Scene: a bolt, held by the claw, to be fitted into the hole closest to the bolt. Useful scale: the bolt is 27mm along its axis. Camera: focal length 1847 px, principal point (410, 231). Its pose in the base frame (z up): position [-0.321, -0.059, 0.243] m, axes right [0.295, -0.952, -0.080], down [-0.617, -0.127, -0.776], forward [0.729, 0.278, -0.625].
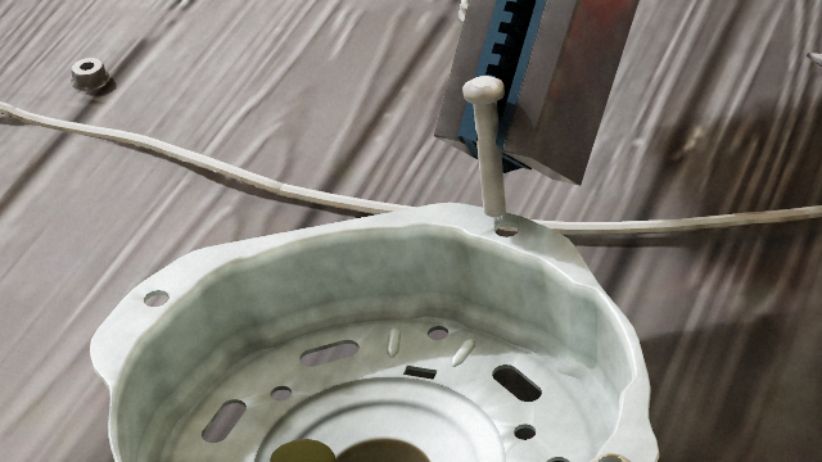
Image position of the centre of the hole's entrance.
(507, 229)
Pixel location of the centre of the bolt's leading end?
(495, 213)
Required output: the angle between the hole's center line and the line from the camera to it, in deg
51 deg
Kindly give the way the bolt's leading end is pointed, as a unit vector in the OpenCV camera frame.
[0.10, 0.85, 0.52]
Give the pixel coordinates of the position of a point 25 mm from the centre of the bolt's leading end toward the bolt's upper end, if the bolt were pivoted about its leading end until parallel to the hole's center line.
(488, 102)
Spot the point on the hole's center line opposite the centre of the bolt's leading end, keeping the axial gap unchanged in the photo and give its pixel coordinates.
(506, 222)
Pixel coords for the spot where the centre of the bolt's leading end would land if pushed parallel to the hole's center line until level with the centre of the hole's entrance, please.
(495, 220)
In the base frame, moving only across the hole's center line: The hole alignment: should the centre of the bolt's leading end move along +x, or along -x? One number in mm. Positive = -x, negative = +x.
2.0
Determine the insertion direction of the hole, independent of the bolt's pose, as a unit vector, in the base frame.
[0.00, 0.00, -1.00]
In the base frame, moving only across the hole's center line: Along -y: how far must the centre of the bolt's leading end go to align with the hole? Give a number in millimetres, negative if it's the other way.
2.7
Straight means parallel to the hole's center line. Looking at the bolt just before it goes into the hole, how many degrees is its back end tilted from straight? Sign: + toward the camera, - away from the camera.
-7°
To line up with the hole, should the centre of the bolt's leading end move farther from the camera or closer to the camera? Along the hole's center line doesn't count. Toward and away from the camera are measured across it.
closer
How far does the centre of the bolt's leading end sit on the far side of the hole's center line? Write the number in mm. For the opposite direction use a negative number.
2.7
